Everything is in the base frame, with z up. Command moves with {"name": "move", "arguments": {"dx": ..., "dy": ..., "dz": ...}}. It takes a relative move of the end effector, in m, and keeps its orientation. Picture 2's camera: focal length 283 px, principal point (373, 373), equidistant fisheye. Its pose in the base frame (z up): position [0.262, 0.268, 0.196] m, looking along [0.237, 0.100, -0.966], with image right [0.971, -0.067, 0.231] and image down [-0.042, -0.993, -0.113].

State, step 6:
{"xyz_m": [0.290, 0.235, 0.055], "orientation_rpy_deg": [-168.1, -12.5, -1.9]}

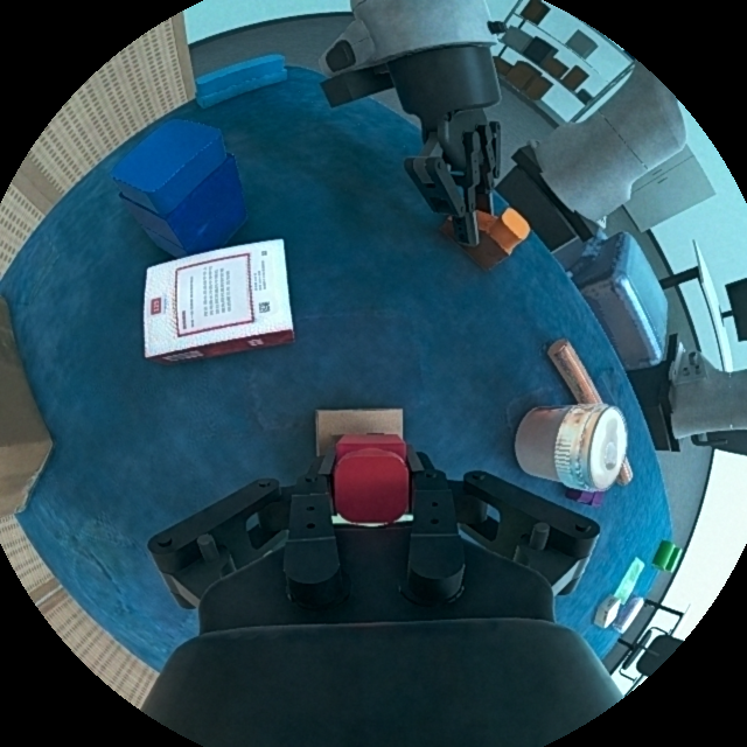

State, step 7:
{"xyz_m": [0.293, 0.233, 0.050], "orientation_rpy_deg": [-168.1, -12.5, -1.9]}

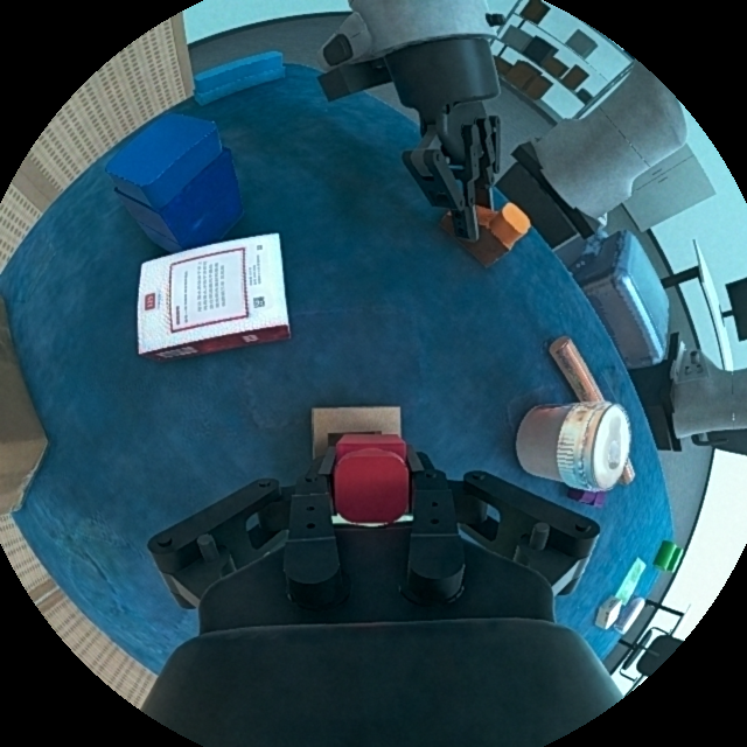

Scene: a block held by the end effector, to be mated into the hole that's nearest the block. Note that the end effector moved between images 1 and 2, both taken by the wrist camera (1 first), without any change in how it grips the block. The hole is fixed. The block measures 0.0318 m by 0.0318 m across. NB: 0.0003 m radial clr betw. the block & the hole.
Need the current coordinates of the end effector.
[0.293, 0.233, 0.050]

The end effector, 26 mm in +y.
{"name": "move", "arguments": {"dx": 0.000, "dy": 0.026, "dz": 0.000}}

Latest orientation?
[-168.1, -12.5, -1.9]

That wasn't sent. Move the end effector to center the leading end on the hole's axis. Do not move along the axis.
{"name": "move", "arguments": {"dx": -0.008, "dy": 0.001, "dz": 0.000}}
